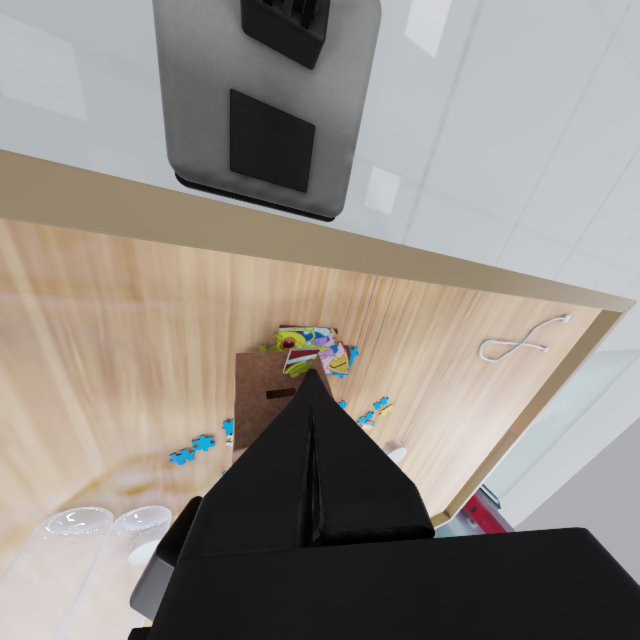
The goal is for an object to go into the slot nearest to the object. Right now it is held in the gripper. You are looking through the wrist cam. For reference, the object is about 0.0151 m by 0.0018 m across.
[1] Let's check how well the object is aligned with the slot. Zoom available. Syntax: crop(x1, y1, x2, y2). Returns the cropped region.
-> crop(250, 310, 350, 410)
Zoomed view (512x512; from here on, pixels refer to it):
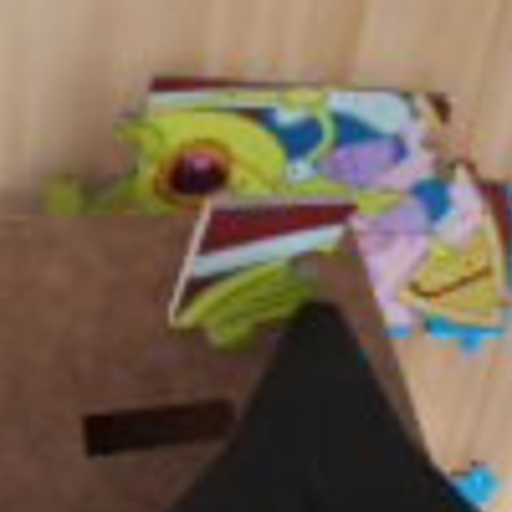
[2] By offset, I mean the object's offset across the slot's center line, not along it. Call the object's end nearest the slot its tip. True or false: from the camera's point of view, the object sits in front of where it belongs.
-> False
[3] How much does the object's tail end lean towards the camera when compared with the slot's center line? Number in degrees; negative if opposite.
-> -1
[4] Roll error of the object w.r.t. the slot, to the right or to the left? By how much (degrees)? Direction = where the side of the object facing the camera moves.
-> 0 degrees
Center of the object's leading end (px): [226, 338]
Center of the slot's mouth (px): [161, 426]
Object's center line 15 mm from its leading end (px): [259, 260]
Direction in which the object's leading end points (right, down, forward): [-0.31, 0.73, 0.61]
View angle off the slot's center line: 28 degrees
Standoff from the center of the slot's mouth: 1.7 cm
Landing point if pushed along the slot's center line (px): [196, 411]
